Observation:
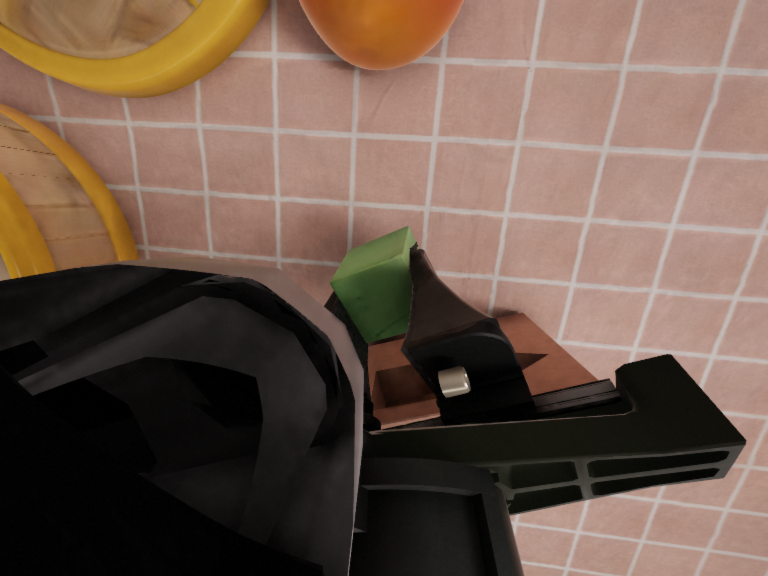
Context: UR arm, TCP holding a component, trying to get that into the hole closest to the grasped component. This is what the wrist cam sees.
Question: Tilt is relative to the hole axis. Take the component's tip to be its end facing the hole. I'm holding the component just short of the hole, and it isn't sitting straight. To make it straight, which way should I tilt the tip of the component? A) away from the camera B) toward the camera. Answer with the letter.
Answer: B
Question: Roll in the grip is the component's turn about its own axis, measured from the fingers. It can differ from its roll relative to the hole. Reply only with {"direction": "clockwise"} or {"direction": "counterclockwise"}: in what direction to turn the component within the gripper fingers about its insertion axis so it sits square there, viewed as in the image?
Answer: {"direction": "counterclockwise"}
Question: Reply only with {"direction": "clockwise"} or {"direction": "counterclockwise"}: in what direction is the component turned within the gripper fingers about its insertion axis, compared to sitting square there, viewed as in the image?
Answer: {"direction": "clockwise"}
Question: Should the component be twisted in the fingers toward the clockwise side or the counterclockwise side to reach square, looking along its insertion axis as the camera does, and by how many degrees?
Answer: the counterclockwise side, 4 degrees
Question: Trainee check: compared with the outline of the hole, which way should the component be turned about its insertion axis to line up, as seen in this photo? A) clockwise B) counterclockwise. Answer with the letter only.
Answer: B
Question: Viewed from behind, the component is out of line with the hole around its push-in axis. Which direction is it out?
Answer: Clockwise
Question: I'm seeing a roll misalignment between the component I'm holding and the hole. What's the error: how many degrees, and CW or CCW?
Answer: 11° CW
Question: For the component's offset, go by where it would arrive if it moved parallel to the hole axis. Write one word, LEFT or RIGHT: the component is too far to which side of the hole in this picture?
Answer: RIGHT
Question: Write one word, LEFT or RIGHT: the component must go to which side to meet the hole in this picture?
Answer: LEFT
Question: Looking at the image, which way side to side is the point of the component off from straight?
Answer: Right
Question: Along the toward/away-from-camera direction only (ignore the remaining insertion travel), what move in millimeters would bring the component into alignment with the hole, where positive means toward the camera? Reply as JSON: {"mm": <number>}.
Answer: {"mm": 2.2}
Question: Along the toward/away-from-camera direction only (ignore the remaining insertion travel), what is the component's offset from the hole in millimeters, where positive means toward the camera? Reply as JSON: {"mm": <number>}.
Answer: {"mm": -2.2}
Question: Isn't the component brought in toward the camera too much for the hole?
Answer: No
